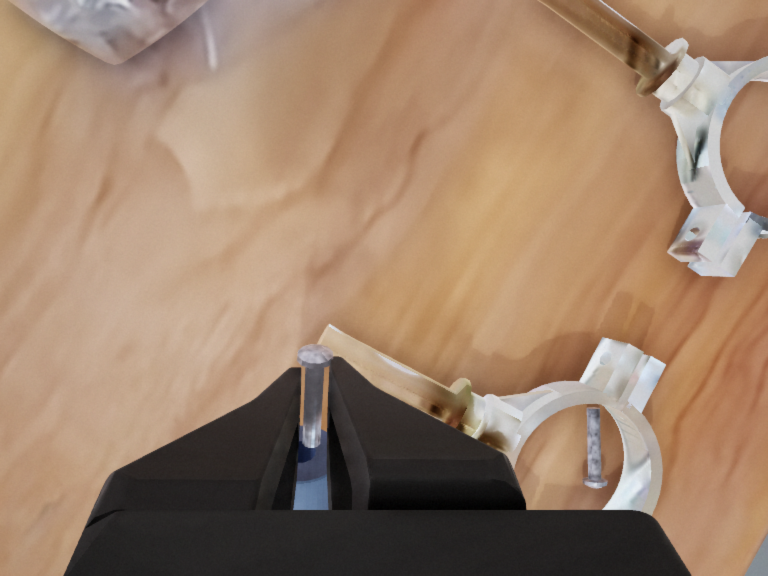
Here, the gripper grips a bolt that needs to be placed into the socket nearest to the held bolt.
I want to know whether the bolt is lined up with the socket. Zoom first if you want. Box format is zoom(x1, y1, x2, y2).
zoom(210, 290, 420, 500)
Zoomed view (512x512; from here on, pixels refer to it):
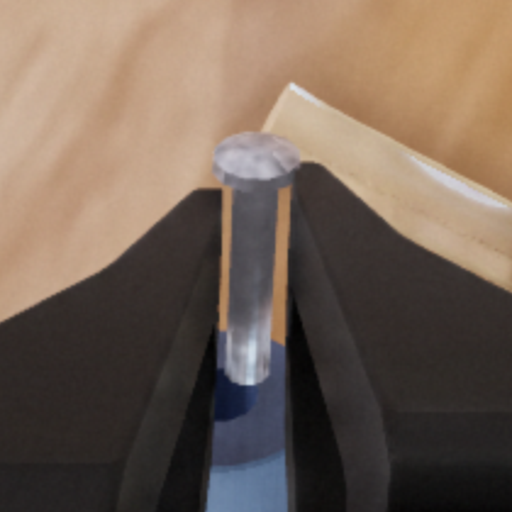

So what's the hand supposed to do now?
Tilt the bolt's tail end 2 deg further from the camera, pivoting on its leading end. Move the bolt 3.1 mm to the left and 4.8 mm further from the camera. Then push it straight in.
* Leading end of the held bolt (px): [246, 370]
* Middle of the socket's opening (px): [217, 394]
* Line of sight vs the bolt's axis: 49 deg
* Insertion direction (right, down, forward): [-0.08, 0.91, 0.41]
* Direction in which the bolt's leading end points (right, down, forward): [-0.09, 0.89, 0.45]
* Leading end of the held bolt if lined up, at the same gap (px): [218, 341]
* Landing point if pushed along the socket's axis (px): [245, 423]
